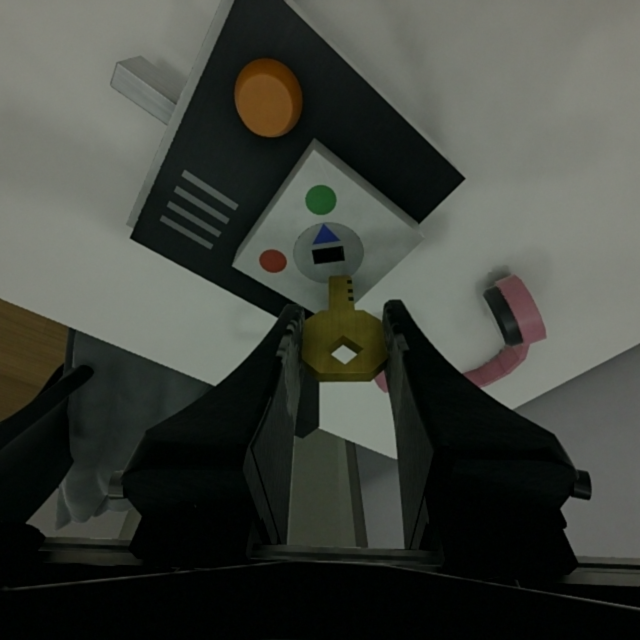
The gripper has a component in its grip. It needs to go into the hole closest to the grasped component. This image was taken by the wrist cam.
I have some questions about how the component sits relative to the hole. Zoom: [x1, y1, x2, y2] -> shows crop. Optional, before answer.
[270, 230, 400, 360]
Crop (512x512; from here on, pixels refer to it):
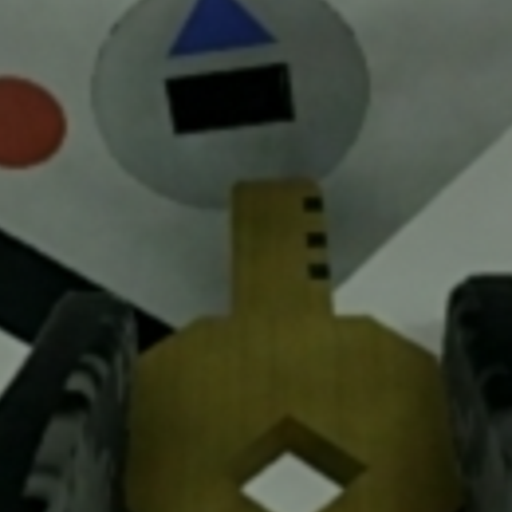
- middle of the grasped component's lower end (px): [273, 185]
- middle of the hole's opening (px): [230, 99]
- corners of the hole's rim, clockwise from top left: [170, 82], [282, 67], [288, 116], [179, 130]
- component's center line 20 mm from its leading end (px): [280, 305]
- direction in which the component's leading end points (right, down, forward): [0.01, -0.68, 0.74]
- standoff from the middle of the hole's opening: 5 mm
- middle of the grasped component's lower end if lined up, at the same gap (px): [231, 127]
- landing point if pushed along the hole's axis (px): [271, 157]
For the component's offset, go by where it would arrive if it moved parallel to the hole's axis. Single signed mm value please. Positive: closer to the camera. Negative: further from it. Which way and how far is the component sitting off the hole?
-8
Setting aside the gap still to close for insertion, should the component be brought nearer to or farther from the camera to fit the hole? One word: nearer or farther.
nearer
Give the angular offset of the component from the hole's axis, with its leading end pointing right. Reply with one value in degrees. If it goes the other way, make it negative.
0
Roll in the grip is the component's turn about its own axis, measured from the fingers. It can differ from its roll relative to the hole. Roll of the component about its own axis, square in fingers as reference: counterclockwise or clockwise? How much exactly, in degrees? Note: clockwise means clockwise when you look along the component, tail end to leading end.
2° clockwise
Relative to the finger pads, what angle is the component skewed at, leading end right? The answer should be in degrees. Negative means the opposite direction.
-2
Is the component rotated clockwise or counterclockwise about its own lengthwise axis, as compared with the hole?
clockwise
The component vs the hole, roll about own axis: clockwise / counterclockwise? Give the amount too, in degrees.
7° clockwise
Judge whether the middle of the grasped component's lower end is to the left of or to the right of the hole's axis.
right
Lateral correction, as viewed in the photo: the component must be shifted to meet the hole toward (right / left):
Left
